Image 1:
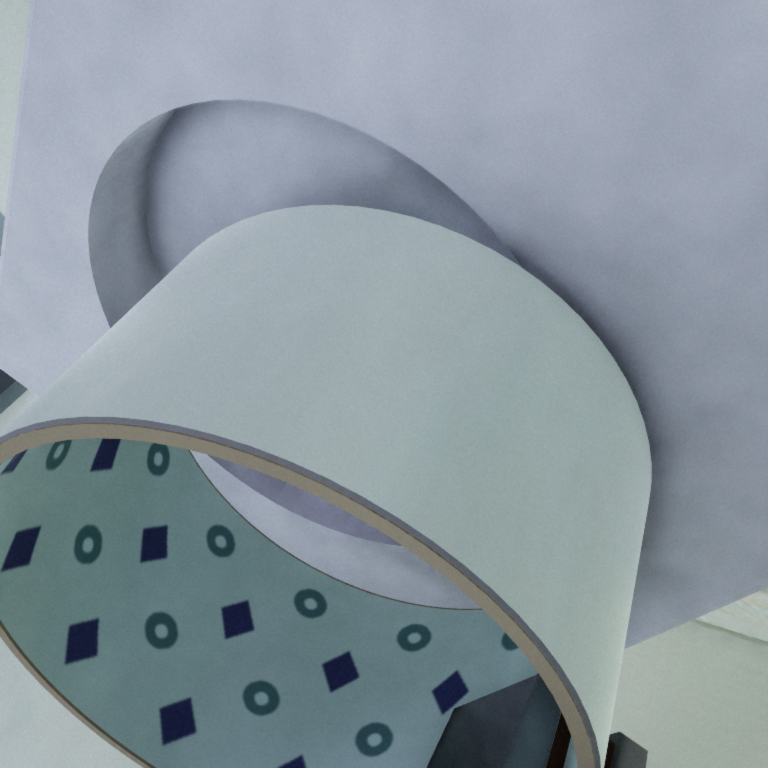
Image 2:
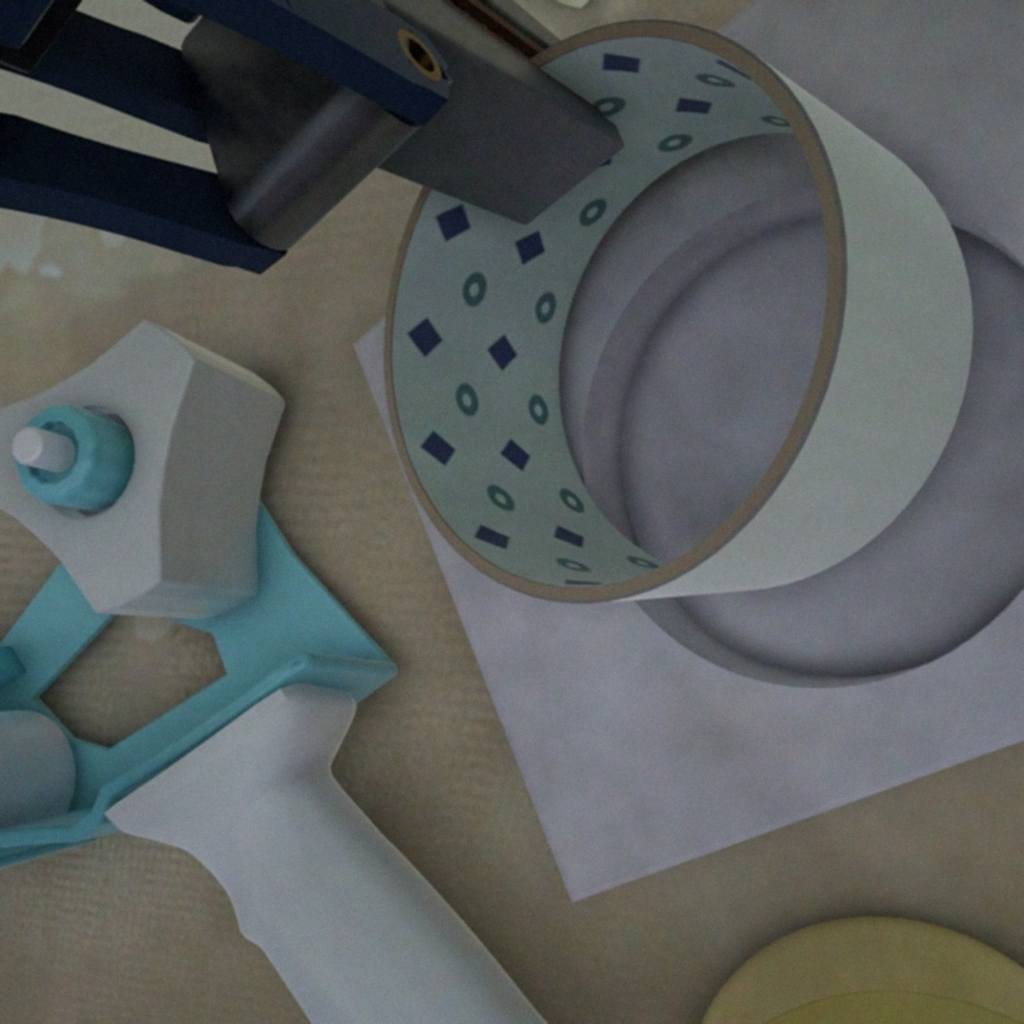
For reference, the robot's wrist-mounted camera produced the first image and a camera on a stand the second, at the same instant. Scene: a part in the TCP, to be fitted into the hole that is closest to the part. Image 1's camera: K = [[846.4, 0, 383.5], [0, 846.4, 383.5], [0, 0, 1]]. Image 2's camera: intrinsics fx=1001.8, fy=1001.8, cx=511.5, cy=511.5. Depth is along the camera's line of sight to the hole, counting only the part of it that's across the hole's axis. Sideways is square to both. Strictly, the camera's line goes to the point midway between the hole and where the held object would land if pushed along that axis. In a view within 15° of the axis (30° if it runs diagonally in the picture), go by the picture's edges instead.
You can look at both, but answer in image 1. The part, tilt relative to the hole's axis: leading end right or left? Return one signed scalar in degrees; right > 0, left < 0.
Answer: -3

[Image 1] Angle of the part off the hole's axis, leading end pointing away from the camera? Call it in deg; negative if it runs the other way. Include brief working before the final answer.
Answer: Leading end at x=380, y=443
30 mm back along its center line: x=299, y=594
If it were straight, that would be at x=280, y=595
The difference has a component of 10.7 px closer to the camera
At about 3.51 px/mm, that's 10.7 / 3.51 = 3.0 mm
Its tail end leans asin(3.0 / 30) = 6° that way, so its leading end points farther from the camera
Answer: 6
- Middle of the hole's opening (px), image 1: x=309, y=361
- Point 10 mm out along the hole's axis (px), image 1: x=277, y=400
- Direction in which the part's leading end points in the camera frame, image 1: [0.34, -0.60, 0.73]
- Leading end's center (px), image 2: x=729, y=358
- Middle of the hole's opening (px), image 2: x=796, y=437
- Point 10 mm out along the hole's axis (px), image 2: x=775, y=433
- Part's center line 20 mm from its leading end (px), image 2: x=665, y=342
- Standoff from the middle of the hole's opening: 6.4 mm
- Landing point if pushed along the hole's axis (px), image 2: x=743, y=363
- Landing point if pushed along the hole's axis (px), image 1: x=397, y=417

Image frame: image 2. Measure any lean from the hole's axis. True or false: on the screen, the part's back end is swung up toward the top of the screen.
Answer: False

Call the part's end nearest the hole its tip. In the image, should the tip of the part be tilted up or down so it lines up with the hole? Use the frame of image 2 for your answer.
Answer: down

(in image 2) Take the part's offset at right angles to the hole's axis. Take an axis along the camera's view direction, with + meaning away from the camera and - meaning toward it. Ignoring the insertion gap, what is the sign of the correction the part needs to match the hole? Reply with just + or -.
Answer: -

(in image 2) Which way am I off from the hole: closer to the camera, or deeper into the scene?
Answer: Deeper into the scene.
